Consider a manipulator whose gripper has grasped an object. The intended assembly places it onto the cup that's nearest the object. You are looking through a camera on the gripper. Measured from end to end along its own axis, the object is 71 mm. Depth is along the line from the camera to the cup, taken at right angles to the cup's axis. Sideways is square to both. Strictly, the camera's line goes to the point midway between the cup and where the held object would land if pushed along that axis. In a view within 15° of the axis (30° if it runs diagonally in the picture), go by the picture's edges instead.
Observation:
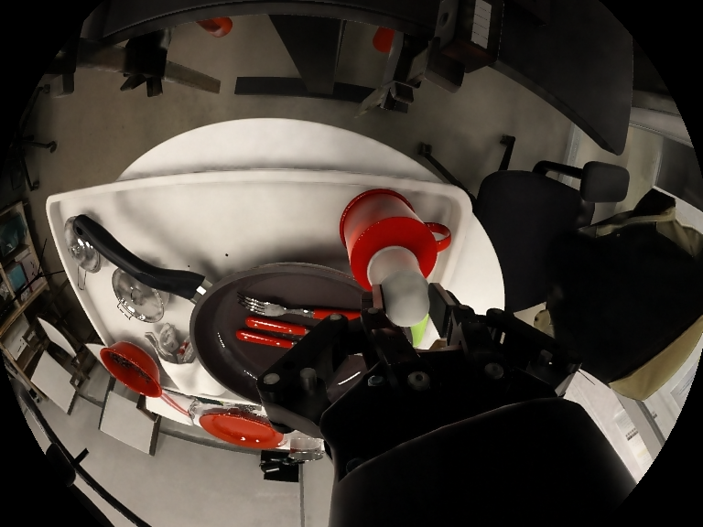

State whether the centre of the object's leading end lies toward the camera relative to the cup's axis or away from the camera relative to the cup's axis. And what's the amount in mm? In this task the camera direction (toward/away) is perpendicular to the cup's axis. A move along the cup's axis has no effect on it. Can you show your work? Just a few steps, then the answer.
Leading end at x=393, y=271, cup at x=395, y=259
Gap along the axis ≈ 6.5 mm
Pushed straight on, it lands at x=391, y=267
Its miss has a component of 5.1 px away from the camera
Scale that way ≈ 0.93 px/mm
Offset = 5.1 / 0.93 = 5.5 mm
Answer: away, 5.5 mm

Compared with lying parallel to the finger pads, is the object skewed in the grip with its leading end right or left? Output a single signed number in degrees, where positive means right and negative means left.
-1

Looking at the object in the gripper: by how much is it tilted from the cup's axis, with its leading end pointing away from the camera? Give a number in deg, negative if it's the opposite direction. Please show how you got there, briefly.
If it were straight, the object would be seen about 35° from end-on
It's seen about 22° from end-on
Its rear end leans 35 - 22 = 13° toward the camera, so its leading end points away from the camera
Answer: 13

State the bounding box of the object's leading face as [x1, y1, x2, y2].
[367, 245, 418, 295]

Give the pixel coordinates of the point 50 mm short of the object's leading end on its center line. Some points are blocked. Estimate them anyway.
x=403, y=296

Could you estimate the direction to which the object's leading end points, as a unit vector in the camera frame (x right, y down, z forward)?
[0.01, -0.31, 0.95]

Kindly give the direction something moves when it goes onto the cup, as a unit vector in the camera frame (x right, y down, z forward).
[-0.09, -0.50, 0.86]

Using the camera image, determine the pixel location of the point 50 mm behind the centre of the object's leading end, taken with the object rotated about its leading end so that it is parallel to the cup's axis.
x=408, y=308

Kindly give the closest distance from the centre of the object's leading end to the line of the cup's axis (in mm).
8.2 mm
